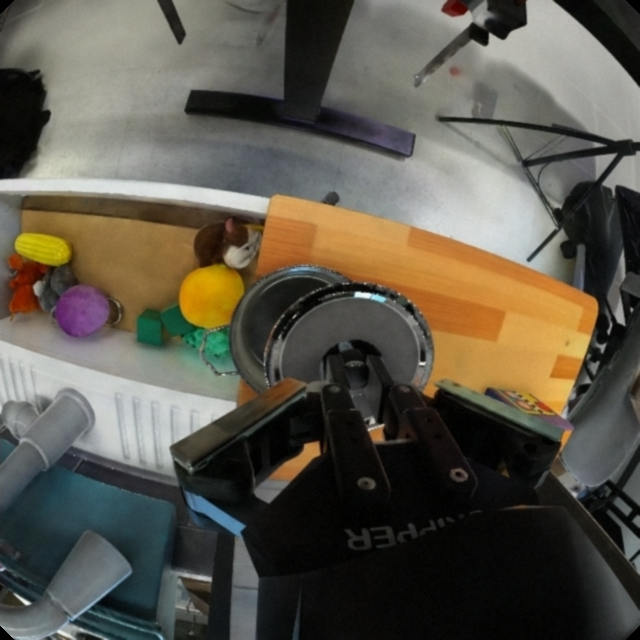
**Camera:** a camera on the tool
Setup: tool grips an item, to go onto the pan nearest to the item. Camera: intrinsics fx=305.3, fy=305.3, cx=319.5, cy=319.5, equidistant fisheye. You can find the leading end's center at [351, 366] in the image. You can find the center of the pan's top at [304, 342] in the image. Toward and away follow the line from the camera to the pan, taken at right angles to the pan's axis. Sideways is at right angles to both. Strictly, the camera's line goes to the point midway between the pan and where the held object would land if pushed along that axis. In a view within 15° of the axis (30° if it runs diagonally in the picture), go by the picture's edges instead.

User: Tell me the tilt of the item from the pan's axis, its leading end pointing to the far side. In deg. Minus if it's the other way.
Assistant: -3
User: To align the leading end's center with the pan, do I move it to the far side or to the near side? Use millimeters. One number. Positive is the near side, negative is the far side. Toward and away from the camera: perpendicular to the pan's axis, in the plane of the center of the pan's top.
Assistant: 13.0
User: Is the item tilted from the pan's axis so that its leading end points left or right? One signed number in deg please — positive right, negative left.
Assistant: 6
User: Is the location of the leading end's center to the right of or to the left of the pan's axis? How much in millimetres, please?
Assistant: right, 21.0 mm
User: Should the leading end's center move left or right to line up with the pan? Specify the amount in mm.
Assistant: left, 21.0 mm
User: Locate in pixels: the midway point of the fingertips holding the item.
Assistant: [352, 369]
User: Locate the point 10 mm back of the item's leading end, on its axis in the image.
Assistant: [353, 375]
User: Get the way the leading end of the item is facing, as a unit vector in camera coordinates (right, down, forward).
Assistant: [-0.05, -0.34, 0.94]
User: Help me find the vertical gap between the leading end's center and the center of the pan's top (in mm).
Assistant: 31.0 mm
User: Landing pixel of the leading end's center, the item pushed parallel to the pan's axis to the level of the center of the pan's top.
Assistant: [341, 347]
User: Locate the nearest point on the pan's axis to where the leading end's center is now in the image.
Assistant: [308, 360]
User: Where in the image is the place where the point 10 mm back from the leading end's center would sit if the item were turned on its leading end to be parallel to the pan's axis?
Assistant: [355, 373]
